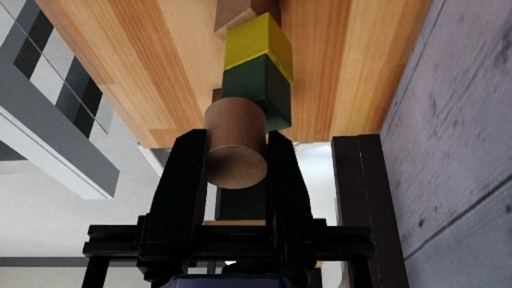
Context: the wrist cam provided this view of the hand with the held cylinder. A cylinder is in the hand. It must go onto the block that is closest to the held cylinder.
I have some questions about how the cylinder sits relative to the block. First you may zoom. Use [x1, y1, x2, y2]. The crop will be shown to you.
[110, 0, 340, 230]
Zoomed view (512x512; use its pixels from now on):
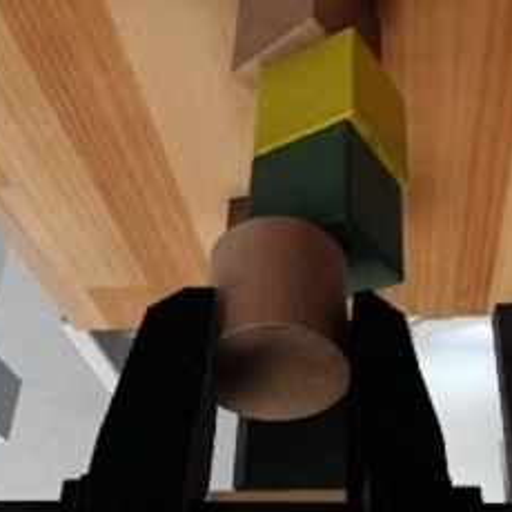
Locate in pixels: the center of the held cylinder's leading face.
(277, 268)
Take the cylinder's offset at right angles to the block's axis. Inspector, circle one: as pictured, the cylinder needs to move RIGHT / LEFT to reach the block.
Right
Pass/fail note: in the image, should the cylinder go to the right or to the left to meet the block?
To the right
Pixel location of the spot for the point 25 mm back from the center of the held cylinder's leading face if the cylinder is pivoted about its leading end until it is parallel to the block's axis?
(271, 376)
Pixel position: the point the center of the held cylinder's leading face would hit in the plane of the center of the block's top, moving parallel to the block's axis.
(278, 249)
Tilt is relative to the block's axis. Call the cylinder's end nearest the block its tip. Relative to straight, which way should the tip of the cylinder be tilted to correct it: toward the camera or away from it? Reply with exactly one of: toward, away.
toward
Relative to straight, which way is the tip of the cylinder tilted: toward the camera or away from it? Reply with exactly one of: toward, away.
away
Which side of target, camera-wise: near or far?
Near.
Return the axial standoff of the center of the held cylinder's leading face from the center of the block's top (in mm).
5 mm
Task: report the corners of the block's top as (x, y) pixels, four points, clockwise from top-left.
(238, 256), (346, 218), (407, 285), (308, 314)
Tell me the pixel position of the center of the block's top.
(325, 271)
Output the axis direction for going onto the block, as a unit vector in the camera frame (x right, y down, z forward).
[0.02, -0.86, 0.50]
